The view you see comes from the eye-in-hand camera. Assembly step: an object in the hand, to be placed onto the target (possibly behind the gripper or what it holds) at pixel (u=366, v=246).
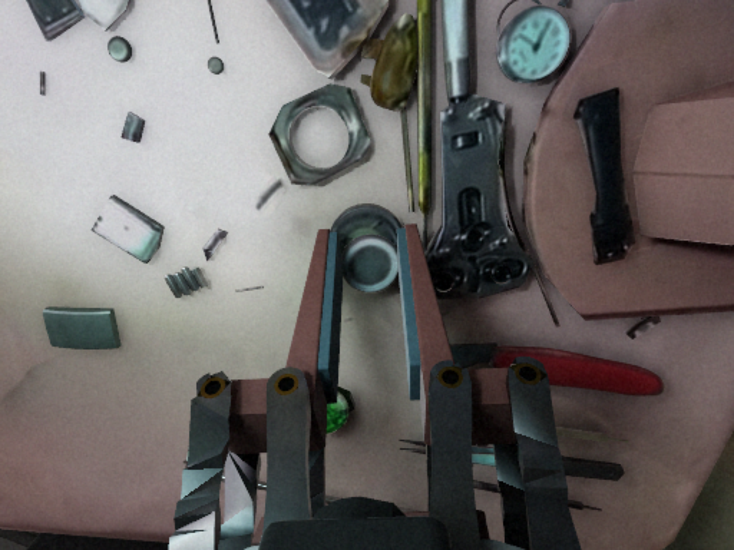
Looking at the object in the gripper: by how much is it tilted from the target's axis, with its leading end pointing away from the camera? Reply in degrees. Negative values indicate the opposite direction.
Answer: 4
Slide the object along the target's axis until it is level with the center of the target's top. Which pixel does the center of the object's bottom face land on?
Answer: (370,257)
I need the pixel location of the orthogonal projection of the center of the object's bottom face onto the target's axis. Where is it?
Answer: (366,251)
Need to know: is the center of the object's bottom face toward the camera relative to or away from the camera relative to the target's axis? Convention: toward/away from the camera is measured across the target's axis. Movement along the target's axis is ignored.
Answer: away
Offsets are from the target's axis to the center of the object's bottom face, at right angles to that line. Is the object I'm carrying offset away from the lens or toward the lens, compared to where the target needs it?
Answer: It's offset away from the lens.
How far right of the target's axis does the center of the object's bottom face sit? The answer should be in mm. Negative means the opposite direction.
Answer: 2
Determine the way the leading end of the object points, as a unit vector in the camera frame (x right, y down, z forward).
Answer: [0.02, -0.29, 0.96]
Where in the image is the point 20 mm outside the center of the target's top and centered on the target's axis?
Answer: (365,262)
